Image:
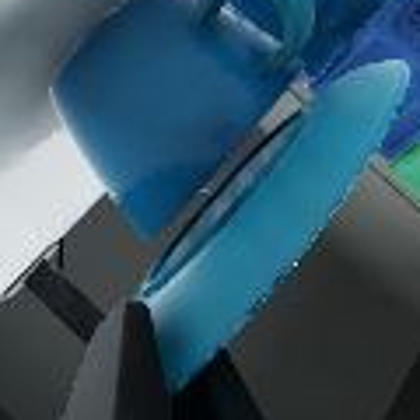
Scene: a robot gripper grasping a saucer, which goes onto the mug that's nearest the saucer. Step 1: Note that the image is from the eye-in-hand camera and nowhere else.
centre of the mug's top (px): [229, 148]
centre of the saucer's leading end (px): [225, 191]
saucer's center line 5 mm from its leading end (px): [241, 206]
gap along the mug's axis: 5 mm
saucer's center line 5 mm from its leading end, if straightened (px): [241, 206]
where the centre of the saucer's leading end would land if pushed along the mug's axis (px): [209, 175]
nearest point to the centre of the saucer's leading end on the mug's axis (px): [244, 162]
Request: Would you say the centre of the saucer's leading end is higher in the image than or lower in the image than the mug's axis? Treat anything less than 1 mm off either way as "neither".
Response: lower
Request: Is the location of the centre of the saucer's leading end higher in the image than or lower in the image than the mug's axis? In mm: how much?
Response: lower, 8 mm
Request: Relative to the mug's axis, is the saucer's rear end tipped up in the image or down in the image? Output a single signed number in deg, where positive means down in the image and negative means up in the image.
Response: 1
